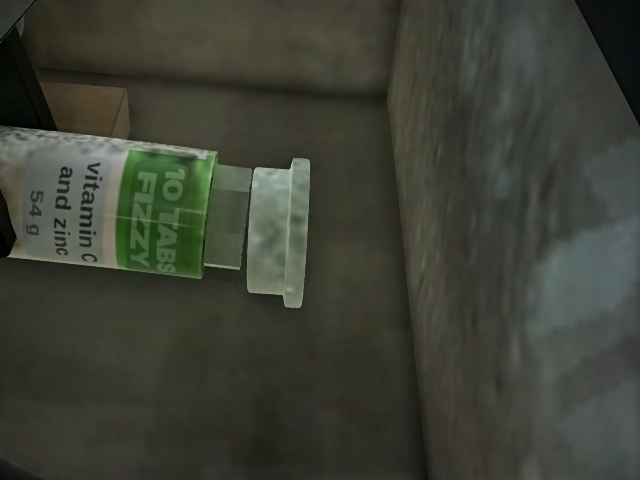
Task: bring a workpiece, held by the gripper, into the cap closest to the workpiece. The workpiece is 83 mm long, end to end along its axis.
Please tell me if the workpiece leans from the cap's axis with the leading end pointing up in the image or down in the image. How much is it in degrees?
Down, 3.8°
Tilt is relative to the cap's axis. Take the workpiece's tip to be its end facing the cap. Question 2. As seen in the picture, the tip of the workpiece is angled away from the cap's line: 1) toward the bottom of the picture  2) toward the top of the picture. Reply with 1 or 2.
1
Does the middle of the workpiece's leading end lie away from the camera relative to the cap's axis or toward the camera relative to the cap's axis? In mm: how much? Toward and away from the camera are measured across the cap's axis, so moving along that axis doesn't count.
Can't tell exactly from this view: probably between 7.0 mm toward and 11.0 mm away. I'd look again from closer, or from another side.
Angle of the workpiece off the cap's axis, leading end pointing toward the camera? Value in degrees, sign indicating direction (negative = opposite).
-3.3
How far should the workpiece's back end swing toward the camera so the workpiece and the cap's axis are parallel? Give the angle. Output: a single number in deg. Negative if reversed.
-3.3
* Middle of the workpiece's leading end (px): [245, 220]
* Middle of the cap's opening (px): [252, 230]
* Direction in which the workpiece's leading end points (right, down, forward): [0.99, 0.12, 0.10]
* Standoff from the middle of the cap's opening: 1.5 mm
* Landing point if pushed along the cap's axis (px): [252, 220]
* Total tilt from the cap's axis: 5.0°
